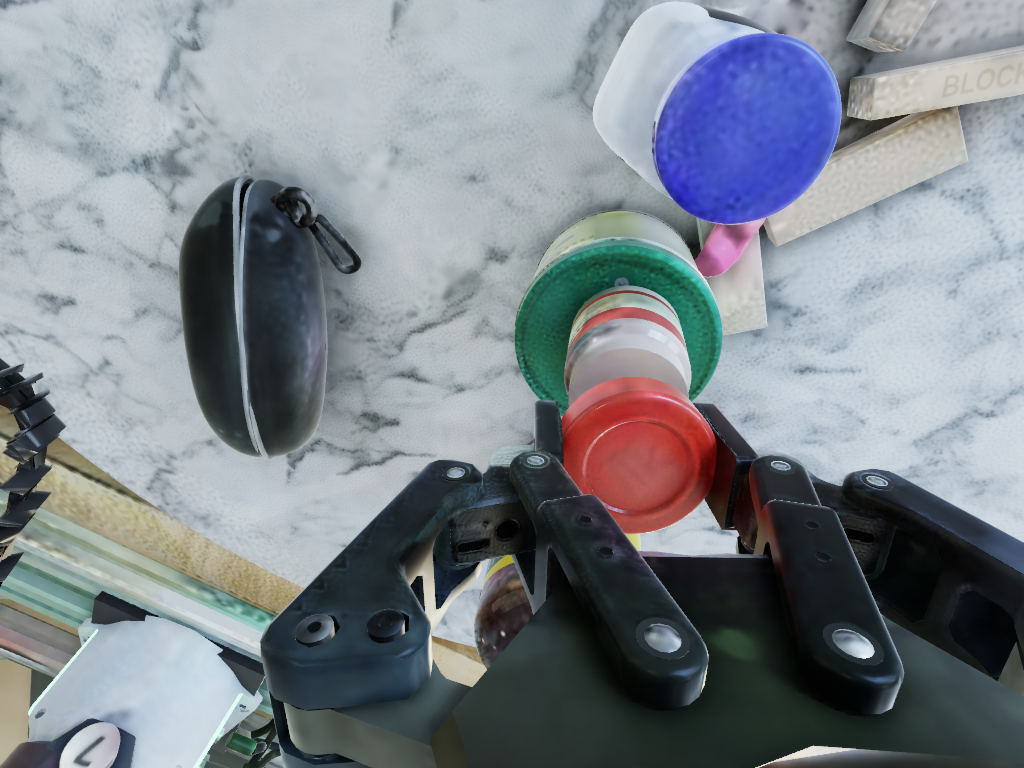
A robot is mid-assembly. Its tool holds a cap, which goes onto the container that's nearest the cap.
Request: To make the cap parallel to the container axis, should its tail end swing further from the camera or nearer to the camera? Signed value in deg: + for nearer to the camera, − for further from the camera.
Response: -9
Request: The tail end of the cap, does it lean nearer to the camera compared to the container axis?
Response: yes
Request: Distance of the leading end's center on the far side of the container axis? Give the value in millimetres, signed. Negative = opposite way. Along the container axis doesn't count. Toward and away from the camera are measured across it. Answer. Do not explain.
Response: -0.3
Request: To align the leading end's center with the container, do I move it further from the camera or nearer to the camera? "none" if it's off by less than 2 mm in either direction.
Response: none
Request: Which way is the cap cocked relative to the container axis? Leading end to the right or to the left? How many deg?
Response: left, 9°
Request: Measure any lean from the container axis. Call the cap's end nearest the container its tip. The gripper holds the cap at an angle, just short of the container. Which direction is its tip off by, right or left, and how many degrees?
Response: Left, 9 degrees
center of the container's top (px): [627, 400]
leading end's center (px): [628, 445]
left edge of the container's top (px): [567, 402]
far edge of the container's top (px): [629, 448]
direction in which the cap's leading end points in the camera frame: [0.03, -0.35, 0.93]
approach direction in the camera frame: [0.16, -0.50, 0.85]
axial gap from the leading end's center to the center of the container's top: 25.8 mm
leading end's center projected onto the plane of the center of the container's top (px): [626, 400]
